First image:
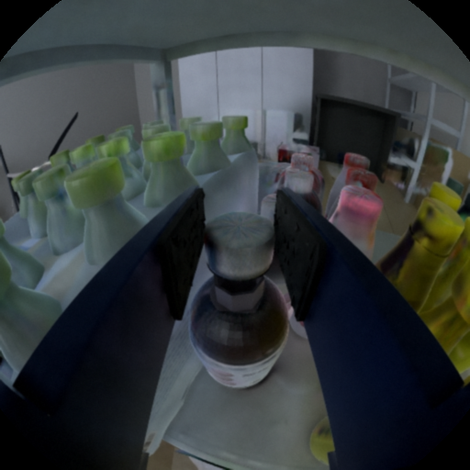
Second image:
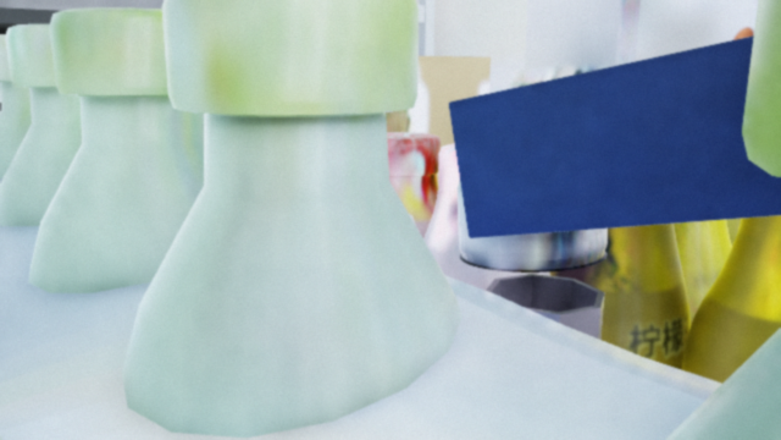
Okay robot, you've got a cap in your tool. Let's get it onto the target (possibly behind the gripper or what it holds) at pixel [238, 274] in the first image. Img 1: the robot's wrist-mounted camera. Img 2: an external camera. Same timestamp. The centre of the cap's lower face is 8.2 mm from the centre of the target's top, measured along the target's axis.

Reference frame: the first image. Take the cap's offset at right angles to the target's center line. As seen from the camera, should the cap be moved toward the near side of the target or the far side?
near
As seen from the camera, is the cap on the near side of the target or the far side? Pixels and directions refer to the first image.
far
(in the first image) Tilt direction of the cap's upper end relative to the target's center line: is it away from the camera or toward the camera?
Away
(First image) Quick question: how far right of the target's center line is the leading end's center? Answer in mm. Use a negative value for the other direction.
0.5
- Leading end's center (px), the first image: (239, 258)
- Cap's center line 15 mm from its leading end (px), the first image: (239, 232)
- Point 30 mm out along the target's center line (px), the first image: (237, 225)
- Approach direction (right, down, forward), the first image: [0.02, 0.78, 0.62]
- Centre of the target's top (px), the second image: (544, 292)
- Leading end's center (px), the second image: (531, 253)
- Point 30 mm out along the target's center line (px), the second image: (552, 157)
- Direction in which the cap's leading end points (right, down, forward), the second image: [0.06, 0.98, 0.17]
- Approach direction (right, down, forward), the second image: [0.00, 0.97, 0.23]
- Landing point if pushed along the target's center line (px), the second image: (529, 288)
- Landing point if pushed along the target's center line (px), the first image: (239, 269)
